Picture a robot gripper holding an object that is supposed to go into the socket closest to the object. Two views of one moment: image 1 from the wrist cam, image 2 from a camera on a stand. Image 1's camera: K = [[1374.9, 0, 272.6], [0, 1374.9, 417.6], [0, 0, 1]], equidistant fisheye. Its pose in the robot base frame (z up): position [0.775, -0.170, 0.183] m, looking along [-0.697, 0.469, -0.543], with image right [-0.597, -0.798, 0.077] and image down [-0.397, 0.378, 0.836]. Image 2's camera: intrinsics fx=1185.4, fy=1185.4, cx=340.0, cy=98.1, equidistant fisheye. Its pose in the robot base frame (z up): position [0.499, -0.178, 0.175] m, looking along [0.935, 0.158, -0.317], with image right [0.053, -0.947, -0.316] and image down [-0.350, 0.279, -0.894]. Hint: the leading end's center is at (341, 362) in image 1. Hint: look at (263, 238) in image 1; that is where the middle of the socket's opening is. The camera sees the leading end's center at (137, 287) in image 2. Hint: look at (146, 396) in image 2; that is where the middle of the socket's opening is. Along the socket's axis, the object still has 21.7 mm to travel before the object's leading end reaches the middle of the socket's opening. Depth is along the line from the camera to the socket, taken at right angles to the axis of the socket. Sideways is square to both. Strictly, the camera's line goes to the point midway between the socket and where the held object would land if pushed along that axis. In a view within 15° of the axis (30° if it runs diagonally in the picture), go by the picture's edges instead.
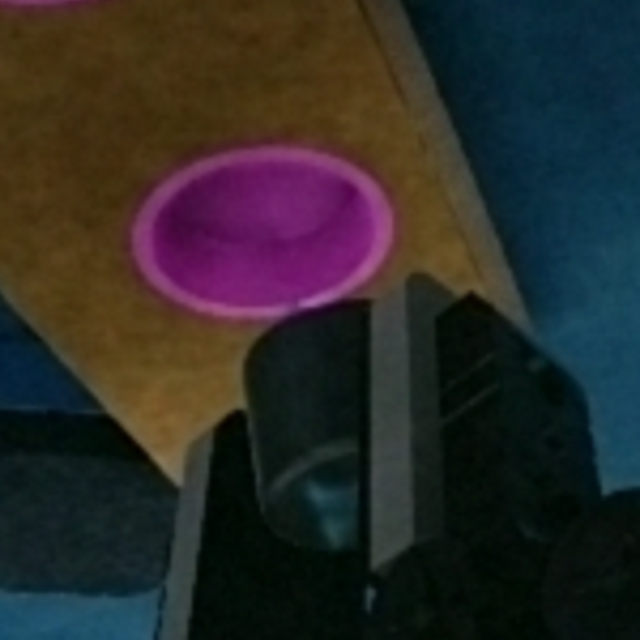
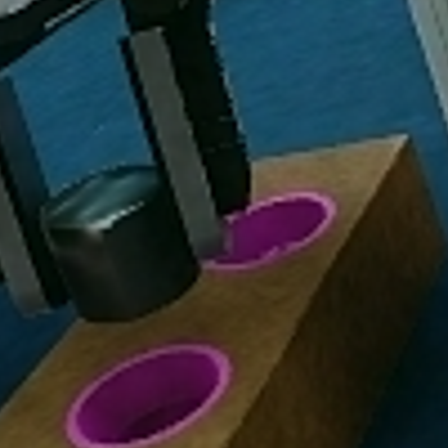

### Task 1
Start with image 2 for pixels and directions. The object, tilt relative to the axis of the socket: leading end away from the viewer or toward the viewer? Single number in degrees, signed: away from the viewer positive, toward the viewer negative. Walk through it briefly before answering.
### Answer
Leading end at (137, 287)
10 mm back along its center line: (117, 236)
If it were straight, that would be at (114, 236)
The difference has a component of 0.7 px toward the viewer
At about 2.16 px/mm, that's 0.7 / 2.16 = 0.3 mm
Its tail end leans asin(0.3 / 10) = 2° that way, so its leading end points away from the viewer
=> +2
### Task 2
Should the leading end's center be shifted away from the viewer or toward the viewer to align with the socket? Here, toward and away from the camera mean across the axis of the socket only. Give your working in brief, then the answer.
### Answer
Image 2: leading end at (137, 287), socket at (146, 396)
Image 1: leading end at (341, 362), socket at (263, 238)
Let g be the gap along the axis, d the offset away from image 2's camera, and s the offset to the right in image 2
s ≈ 6.5 mm
In image 2 it looks 17.0 mm out along the axis: 0.88 g + 0.47 d - 0.01 s = 17.0
In image 1 it looks 7.2 mm across the axis (right is positive): -0.84 d + 0.54 s = 7.2
Solving: g = 21.7 mm, d = -4.4 mm
=> Away
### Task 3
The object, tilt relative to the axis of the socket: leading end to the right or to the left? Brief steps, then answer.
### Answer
Leading end at (137, 287)
10 mm back along its center line: (117, 236)
If it were straight, that would be at (114, 236)
The difference has a component of 2.9 px to the right
At about 6.06 px/mm, that's 2.9 / 6.06 = 0.5 mm
Its tail end leans asin(0.5 / 10) = 3° that way, so its leading end points to the left
=> Left
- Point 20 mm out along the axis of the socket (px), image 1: (276, 372)
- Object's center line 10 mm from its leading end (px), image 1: (356, 437)
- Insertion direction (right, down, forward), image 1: [-0.08, -0.84, 0.54]
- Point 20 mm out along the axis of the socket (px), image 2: (102, 302)
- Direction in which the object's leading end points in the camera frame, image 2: [0.26, 0.90, 0.34]
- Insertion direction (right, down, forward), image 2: [0.32, 0.89, 0.32]
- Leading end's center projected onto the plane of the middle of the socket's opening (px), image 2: (185, 391)
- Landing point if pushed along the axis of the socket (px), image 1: (322, 215)
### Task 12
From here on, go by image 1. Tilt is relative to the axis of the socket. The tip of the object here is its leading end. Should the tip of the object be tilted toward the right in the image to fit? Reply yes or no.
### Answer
yes
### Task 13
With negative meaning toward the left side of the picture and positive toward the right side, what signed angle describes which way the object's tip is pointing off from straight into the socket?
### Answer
-3°
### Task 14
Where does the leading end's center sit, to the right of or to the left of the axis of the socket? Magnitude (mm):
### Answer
Right, 7.3 mm
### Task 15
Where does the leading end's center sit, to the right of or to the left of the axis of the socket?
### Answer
Right
